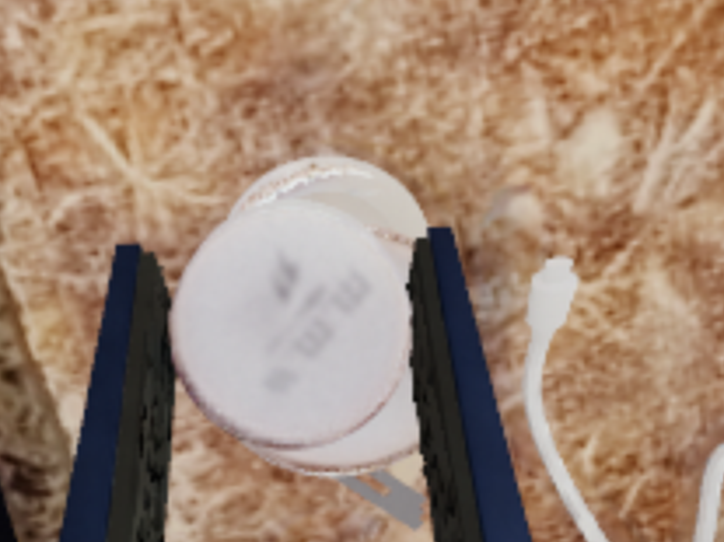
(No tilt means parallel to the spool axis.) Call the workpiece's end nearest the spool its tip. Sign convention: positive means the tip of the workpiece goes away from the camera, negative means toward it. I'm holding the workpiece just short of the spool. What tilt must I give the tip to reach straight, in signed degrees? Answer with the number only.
-10.3
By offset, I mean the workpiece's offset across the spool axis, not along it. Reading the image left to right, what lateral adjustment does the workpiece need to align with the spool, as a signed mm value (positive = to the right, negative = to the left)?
+8 mm
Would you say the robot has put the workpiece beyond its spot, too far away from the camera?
No
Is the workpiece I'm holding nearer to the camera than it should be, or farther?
It's nearer than it should be.
